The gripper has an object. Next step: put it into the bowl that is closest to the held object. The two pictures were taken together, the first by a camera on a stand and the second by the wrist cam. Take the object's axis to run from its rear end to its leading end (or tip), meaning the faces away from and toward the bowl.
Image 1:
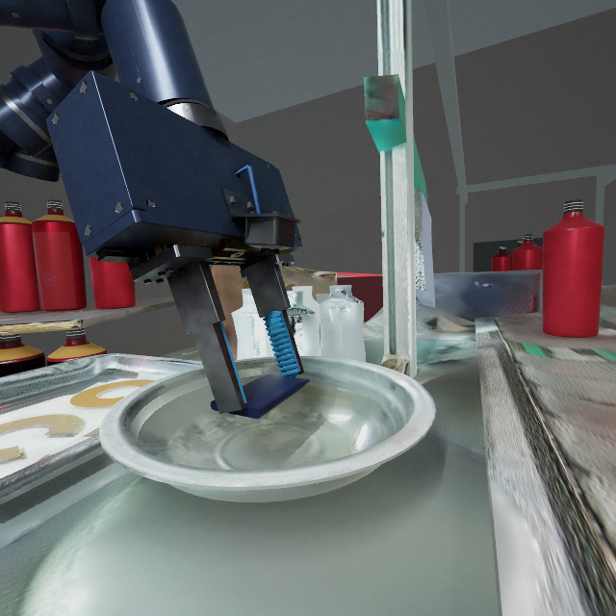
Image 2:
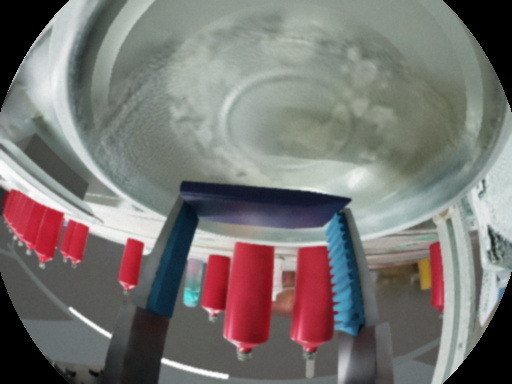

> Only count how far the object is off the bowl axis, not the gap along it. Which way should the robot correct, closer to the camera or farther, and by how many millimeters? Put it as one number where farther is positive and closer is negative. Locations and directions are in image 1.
+10.2 mm
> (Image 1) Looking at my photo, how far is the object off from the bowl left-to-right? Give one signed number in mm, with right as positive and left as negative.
-9.5 mm
